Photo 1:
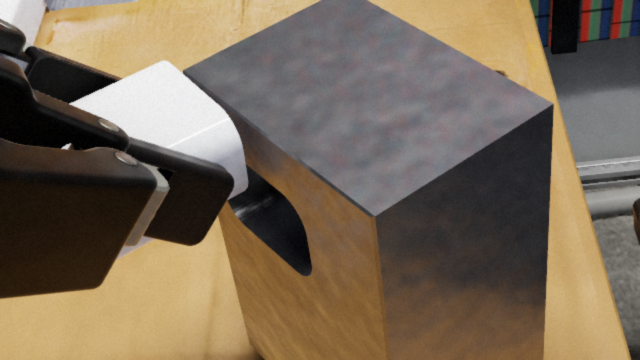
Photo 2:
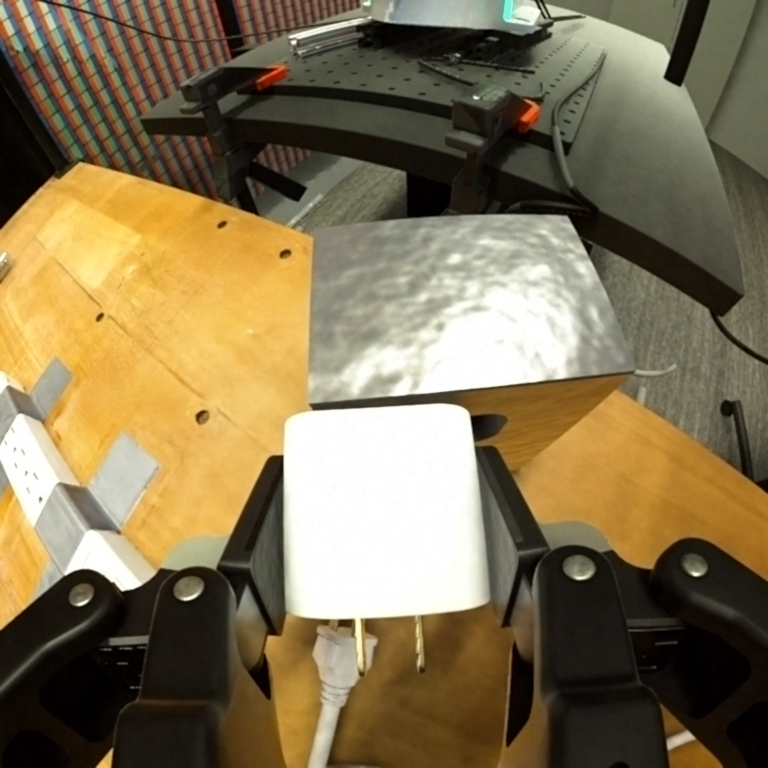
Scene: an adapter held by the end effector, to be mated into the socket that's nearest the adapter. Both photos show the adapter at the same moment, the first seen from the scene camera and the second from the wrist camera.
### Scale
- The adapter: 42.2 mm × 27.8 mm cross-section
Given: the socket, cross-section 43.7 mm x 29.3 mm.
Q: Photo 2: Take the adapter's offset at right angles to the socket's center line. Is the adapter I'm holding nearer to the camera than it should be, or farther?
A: It's nearer than it should be.
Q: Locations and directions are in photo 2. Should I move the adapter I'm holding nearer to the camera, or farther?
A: I should move it farther.
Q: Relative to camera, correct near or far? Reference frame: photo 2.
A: Far
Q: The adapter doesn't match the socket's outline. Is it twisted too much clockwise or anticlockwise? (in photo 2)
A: clockwise
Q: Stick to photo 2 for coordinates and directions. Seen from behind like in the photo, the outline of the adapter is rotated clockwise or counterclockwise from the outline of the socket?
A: clockwise
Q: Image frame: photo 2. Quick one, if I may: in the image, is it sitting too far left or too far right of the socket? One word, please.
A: left
